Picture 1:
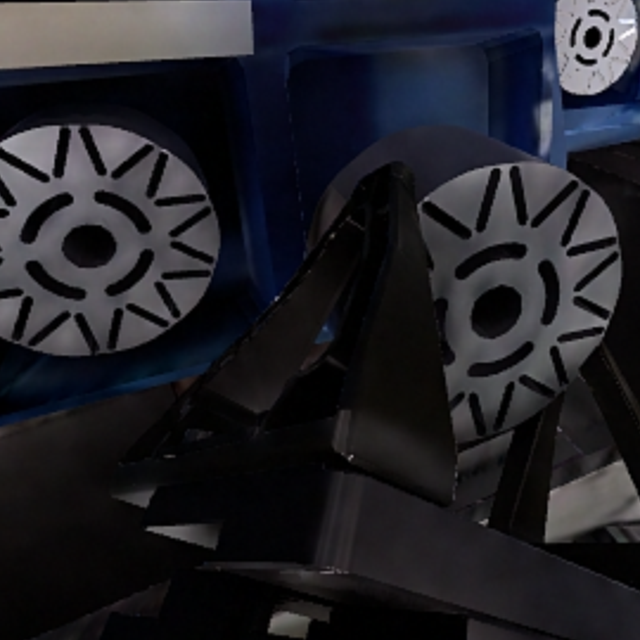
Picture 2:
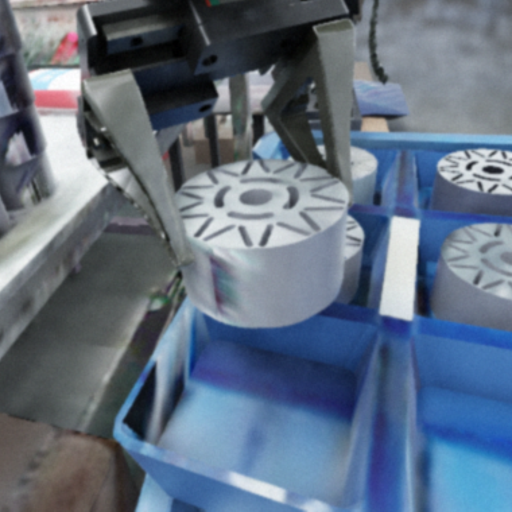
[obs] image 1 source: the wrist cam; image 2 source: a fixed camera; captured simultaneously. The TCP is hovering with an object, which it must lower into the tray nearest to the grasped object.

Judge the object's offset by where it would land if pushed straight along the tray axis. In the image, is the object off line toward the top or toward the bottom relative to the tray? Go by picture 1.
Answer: Toward the bottom
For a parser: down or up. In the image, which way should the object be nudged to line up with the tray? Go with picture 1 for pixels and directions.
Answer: up
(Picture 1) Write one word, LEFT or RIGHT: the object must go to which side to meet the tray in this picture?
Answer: RIGHT
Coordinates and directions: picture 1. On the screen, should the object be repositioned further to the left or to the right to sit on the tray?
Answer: It should be repositioned further to the right.
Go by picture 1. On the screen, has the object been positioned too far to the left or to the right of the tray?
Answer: It has been positioned too far to the left.
